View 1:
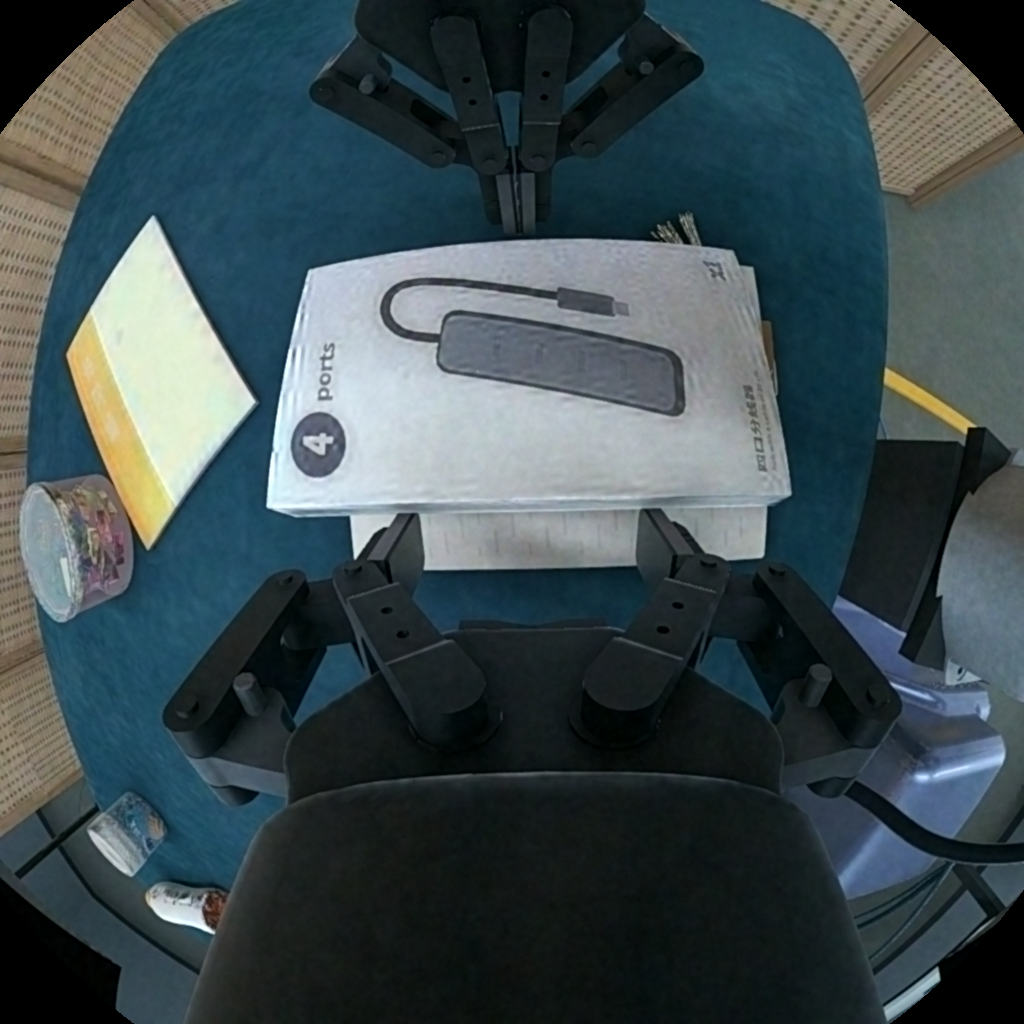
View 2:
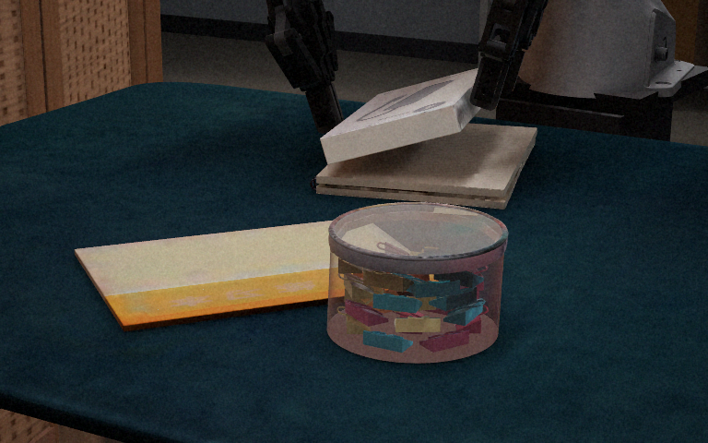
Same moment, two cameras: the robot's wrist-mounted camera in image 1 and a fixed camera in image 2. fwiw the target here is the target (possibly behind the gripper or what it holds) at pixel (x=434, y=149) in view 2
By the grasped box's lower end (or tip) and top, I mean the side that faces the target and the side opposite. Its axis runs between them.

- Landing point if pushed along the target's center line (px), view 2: (418, 152)
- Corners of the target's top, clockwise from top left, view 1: (341, 282), (753, 266), (766, 558), (354, 570)
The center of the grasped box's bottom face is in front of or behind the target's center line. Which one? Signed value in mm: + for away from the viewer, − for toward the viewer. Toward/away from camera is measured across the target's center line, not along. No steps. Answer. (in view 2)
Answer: -8.9
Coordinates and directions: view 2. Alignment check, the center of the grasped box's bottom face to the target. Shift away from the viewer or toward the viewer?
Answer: Away
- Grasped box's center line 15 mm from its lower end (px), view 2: (414, 106)
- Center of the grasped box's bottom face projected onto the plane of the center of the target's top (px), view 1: (532, 384)
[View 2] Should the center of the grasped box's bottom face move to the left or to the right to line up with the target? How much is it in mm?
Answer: 13.4 mm right
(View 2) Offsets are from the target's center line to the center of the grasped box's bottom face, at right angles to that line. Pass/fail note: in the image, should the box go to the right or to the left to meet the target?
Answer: To the right
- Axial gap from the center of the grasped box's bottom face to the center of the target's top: 24.9 mm
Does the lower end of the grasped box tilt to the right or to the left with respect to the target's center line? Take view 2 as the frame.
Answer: Right
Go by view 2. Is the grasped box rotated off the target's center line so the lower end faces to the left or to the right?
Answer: Right
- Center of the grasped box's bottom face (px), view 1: (530, 375)
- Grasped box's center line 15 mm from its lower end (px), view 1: (529, 356)
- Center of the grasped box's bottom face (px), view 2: (419, 123)
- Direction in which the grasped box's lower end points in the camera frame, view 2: [0.28, 0.94, 0.20]
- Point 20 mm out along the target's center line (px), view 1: (559, 403)
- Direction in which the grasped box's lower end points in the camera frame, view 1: [0.06, 0.16, 0.98]
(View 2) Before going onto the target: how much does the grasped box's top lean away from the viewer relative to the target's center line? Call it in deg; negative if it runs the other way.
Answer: 5
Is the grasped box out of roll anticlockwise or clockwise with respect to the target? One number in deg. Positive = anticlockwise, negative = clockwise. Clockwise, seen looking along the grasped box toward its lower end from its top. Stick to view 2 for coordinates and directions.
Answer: 0
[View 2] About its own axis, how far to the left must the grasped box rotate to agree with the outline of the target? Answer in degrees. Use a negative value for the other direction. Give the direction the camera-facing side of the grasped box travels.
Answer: 0
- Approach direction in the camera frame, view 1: [0.08, -0.14, 0.99]
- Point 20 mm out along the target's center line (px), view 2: (435, 126)
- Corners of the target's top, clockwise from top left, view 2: (315, 175), (378, 117), (538, 127), (504, 190)
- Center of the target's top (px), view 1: (558, 407)
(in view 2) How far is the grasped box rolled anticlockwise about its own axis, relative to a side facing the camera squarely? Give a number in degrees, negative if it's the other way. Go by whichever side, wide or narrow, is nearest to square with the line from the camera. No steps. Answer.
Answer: -15
